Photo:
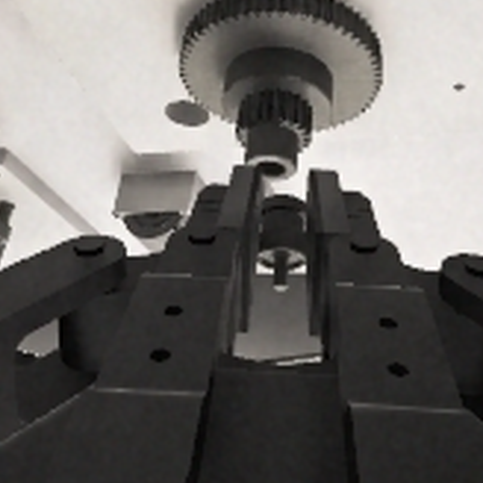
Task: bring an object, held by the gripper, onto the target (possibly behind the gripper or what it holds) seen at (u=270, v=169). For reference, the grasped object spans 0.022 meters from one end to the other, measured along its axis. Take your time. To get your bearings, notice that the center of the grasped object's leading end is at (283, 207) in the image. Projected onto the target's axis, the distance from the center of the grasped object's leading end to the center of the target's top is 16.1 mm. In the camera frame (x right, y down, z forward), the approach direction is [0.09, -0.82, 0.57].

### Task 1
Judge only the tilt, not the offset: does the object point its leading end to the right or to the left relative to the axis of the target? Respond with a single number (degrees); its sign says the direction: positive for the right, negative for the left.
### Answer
-1

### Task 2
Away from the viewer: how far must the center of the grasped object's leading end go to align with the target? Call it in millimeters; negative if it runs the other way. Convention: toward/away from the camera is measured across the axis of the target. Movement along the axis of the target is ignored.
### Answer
9.5

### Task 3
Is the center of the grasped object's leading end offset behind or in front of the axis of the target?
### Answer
In front

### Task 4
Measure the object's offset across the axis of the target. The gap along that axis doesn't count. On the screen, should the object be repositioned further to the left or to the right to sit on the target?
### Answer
It should be repositioned further to the left.

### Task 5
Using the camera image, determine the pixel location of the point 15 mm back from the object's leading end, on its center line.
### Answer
(281, 262)

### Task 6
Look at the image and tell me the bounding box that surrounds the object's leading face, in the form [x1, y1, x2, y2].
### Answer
[257, 193, 310, 221]

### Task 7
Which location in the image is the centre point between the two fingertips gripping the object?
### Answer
(283, 217)

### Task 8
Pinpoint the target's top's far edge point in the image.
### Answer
(269, 182)

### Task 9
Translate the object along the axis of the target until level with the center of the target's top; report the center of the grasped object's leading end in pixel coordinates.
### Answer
(288, 153)
